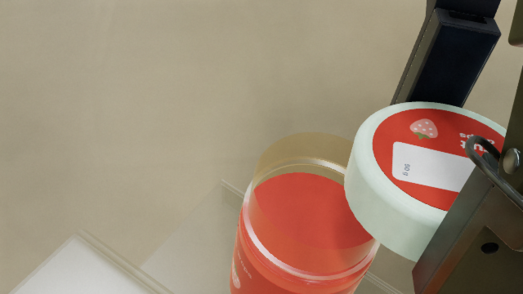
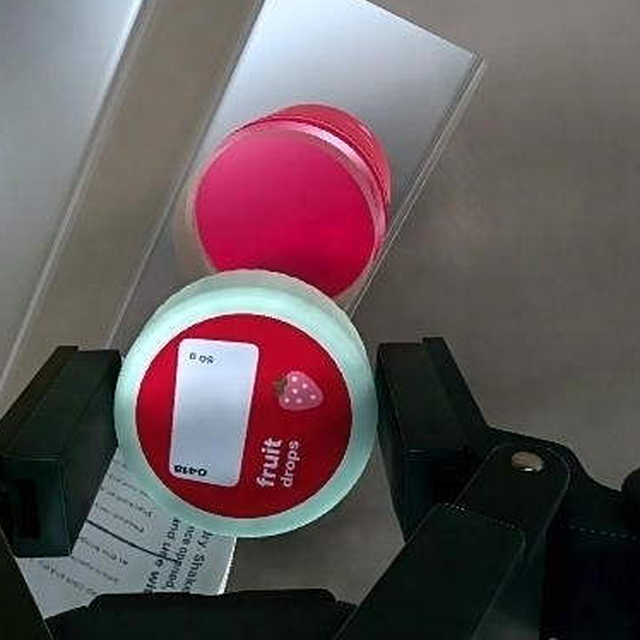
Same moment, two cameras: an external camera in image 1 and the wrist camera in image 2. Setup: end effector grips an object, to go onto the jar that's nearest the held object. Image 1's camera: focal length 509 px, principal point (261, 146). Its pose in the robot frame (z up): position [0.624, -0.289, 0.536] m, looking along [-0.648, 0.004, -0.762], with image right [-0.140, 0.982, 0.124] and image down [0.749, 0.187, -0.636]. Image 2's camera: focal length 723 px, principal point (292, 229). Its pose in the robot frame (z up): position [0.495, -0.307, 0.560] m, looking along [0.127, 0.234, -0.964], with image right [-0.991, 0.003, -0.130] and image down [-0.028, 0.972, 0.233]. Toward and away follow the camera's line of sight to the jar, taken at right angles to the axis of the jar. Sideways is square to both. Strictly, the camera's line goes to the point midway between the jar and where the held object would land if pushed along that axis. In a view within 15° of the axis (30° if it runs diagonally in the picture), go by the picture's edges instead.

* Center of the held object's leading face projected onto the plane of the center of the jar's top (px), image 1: (420, 212)
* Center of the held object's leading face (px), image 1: (431, 196)

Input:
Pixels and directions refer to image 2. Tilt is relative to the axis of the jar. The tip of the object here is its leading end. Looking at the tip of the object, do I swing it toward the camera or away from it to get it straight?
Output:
Toward
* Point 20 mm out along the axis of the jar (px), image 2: (256, 263)
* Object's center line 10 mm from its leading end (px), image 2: (247, 404)
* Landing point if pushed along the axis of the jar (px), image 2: (257, 369)

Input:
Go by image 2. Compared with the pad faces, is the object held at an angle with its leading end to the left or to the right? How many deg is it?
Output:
0.5° right
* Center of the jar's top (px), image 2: (271, 239)
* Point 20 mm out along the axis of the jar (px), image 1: (338, 147)
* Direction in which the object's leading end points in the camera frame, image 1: [-0.07, 0.74, 0.67]
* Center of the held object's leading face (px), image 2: (250, 386)
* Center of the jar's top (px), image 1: (323, 185)

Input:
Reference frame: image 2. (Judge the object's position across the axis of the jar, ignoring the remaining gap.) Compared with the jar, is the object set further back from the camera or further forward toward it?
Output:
Further back

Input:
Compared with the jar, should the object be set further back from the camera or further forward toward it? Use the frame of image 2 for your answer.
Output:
Further forward

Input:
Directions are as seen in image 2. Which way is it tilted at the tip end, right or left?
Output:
left
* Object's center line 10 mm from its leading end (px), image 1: (441, 174)
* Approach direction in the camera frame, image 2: [0.13, -0.23, 0.96]
